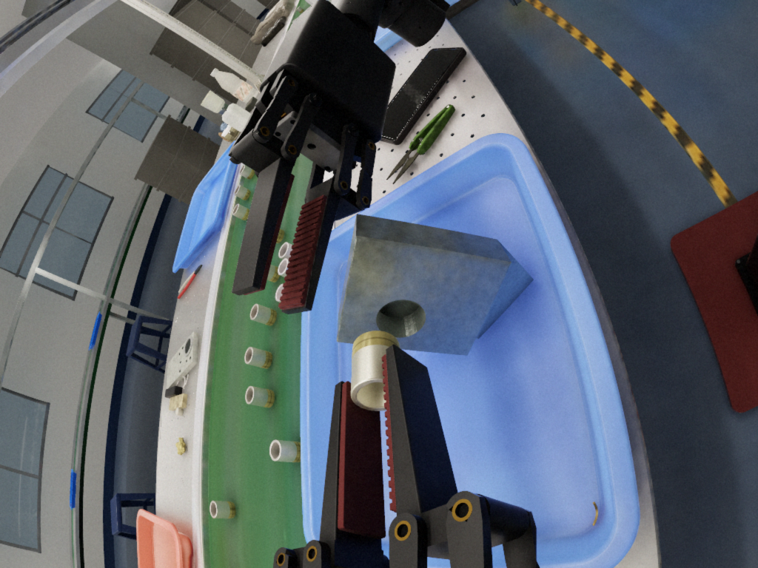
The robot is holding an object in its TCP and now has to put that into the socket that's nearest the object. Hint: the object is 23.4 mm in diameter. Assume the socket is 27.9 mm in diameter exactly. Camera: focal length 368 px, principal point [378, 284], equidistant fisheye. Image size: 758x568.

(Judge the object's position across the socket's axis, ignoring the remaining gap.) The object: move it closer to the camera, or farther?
Farther
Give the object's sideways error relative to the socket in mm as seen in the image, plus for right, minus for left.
-14 mm
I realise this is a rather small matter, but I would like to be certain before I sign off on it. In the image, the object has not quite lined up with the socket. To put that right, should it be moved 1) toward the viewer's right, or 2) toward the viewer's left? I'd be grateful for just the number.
1
